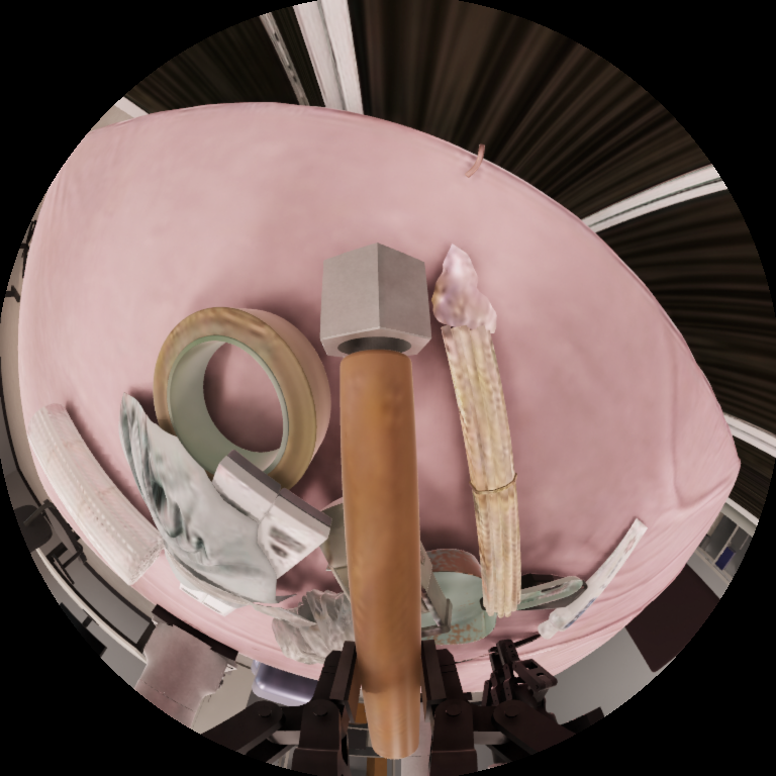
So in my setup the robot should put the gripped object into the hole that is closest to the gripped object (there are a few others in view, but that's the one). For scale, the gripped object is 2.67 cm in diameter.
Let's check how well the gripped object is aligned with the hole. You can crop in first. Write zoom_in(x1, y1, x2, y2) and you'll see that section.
zoom_in(170, 290, 490, 610)
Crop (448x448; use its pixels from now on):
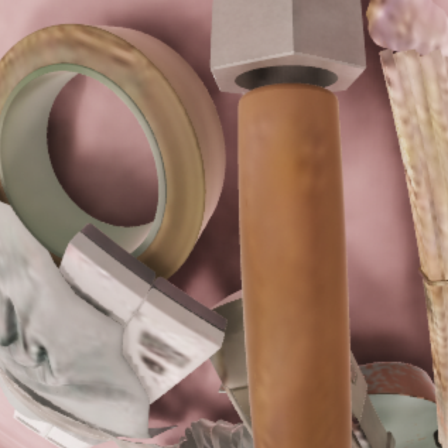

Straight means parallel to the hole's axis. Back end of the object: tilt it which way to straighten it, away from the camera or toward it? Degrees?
Away from the camera, 6°

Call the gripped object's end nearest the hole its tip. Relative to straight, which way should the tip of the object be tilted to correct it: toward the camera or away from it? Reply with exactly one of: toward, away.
toward

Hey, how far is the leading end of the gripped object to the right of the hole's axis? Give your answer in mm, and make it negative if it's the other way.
0.3
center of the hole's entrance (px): x=286, y=80
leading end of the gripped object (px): x=288, y=98
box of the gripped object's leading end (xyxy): [238, 80, 337, 112]
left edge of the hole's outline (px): x=235, y=82
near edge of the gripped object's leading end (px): x=287, y=80
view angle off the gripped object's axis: 71°
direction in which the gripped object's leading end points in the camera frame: [-0.04, -0.97, 0.22]
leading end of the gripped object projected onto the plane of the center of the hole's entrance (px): x=287, y=82
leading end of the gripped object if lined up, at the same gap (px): x=286, y=96
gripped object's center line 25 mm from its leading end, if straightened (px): x=291, y=192
